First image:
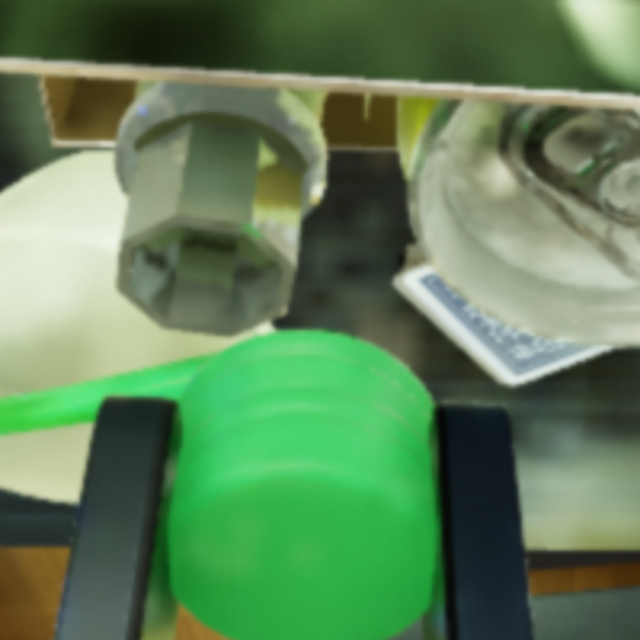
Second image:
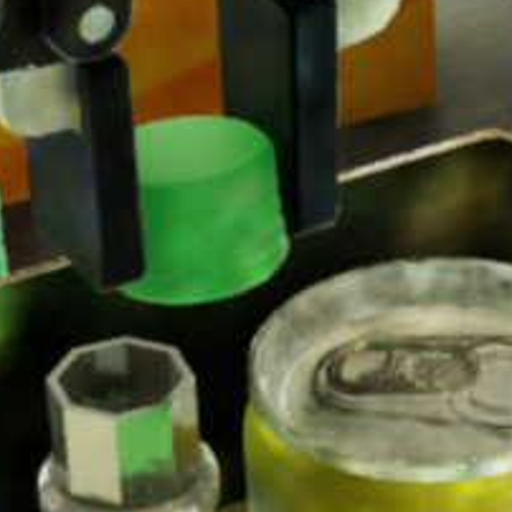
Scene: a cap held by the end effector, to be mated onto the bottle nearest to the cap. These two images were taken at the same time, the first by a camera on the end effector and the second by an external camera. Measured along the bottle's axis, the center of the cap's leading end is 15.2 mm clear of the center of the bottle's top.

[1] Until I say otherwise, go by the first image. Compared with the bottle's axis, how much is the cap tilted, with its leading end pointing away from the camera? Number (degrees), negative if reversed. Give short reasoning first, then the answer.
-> Leading end at [307, 415]
10 mm back along its center line: [303, 496]
If it were straight, that would be at [302, 507]
The difference has a component of 9.2 px toward the camera
At about 5.83 px/mm, that's 9.2 / 5.83 = 1.6 mm
Its back end leans asin(1.6 / 10) = 9° that way, so its leading end points away from the camera
So: +9
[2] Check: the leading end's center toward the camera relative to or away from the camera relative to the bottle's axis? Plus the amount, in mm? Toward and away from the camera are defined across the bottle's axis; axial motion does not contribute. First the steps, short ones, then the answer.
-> The first image: leading end at [307, 415], bottle at [204, 279]
The second image: leading end at [196, 268], bottle at [120, 378]
Let g be the gap along the axis, d the offset away from the first image's camera, and s the offset to the right in the first image
s ≈ 12.0 mm
In the first image it looks 12.0 mm out along the axis: 0.77 g + 0.64 d - 0.04 s = 12.0
In the second image it looks 14.2 mm out along the axis: 0.83 g - 0.53 d + 0.19 s = 14.2
Solving: g = 15.2 mm, d = 1.3 mm
So: Away, 1.3 mm
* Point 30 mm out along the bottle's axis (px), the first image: [168, 535]
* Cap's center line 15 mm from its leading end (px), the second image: [183, 170]
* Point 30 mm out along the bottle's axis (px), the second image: [104, 196]
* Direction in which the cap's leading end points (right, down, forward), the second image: [0.11, 0.91, 0.41]
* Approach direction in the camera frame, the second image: [0.04, 0.84, 0.54]
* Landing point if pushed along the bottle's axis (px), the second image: [202, 359]
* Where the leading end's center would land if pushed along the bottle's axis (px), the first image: [312, 296]
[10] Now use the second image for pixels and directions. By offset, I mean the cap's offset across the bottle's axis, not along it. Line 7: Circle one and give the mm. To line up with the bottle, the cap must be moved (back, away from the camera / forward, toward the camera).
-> Forward, toward the camera, 3.0 mm
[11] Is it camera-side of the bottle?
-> No.
